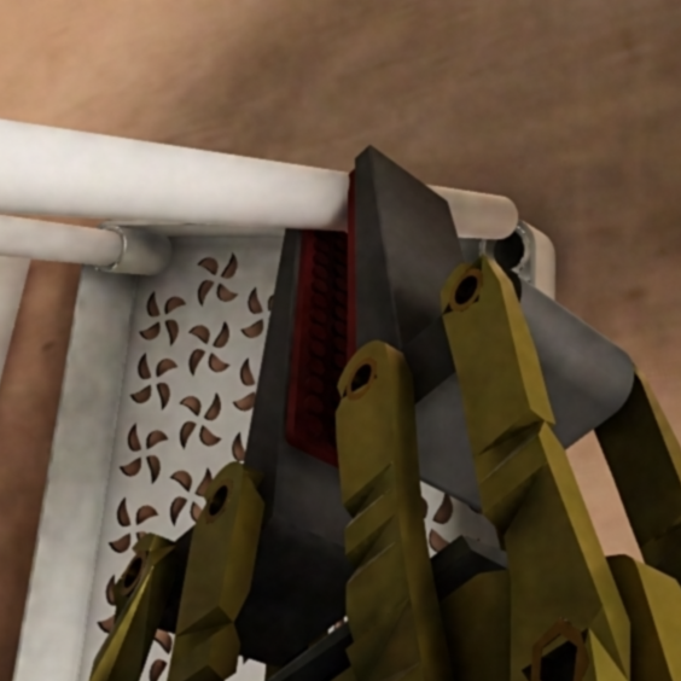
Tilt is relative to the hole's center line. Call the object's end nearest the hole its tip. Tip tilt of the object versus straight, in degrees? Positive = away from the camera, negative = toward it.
-7.6°

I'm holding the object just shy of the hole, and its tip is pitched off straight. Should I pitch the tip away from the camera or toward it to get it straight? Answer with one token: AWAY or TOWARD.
AWAY

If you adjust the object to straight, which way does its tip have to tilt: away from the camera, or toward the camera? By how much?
Away from the camera, 7.6 degrees

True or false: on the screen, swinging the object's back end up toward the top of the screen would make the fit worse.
False

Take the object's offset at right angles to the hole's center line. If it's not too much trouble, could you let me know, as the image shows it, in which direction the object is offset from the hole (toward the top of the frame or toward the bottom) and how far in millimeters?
Toward the top of the frame, 8 mm
